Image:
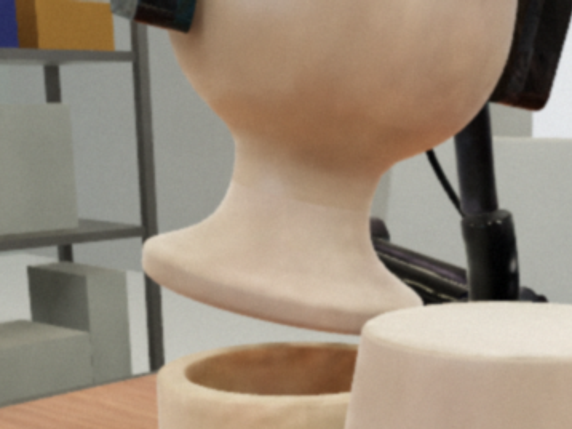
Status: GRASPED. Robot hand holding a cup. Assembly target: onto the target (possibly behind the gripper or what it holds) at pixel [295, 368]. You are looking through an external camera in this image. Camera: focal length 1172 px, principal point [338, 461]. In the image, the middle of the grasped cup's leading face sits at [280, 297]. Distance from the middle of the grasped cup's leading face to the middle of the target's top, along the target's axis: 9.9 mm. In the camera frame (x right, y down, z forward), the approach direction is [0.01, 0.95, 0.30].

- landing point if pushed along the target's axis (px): [281, 363]
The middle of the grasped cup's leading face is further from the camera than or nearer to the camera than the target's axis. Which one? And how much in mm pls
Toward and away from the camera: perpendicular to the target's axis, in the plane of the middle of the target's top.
3.7 mm further
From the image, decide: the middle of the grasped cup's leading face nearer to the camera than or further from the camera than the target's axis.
further
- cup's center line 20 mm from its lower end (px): [308, 161]
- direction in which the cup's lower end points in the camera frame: [-0.22, 0.93, 0.30]
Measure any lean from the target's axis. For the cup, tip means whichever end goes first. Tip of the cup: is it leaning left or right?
Left.
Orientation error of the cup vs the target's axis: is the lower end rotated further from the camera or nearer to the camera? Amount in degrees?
1° further
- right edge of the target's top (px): [433, 366]
